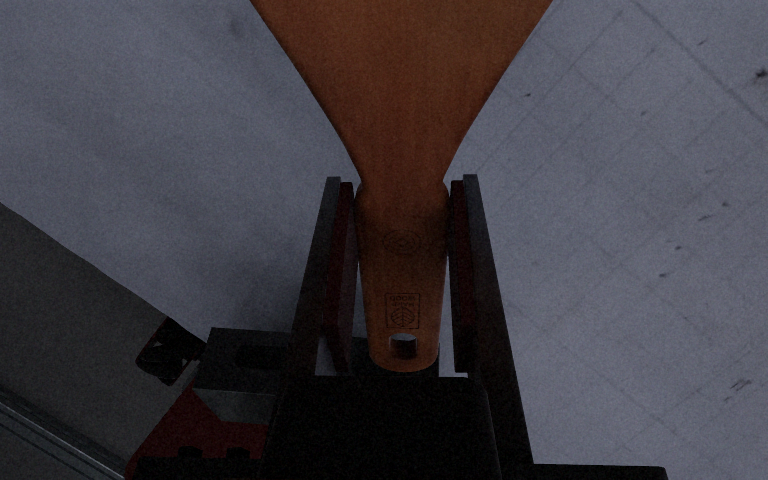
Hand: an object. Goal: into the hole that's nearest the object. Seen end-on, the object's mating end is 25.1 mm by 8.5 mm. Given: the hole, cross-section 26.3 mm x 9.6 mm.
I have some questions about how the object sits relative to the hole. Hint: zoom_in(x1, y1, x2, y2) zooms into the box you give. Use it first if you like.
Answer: zoom_in(310, 210, 550, 450)
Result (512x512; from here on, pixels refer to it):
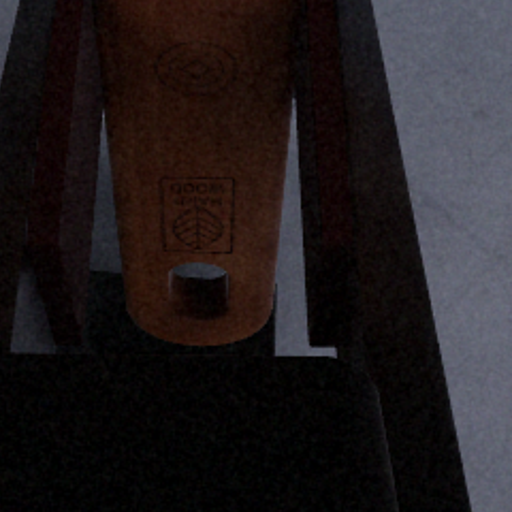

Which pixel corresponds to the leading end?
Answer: [199, 329]

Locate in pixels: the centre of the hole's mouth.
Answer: [161, 332]

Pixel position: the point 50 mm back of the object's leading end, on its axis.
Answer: [198, 170]

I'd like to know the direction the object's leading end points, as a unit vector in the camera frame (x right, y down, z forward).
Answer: [0.03, 0.65, 0.76]

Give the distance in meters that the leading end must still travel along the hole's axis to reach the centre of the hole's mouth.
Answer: 0.0016 m

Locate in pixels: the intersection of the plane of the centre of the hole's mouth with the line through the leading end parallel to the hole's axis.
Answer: [199, 333]

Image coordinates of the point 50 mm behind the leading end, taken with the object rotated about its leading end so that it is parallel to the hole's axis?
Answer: [197, 191]

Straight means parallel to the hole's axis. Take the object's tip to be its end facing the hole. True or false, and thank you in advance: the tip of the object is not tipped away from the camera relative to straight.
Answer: True

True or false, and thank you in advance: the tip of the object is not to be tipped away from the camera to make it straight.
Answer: False
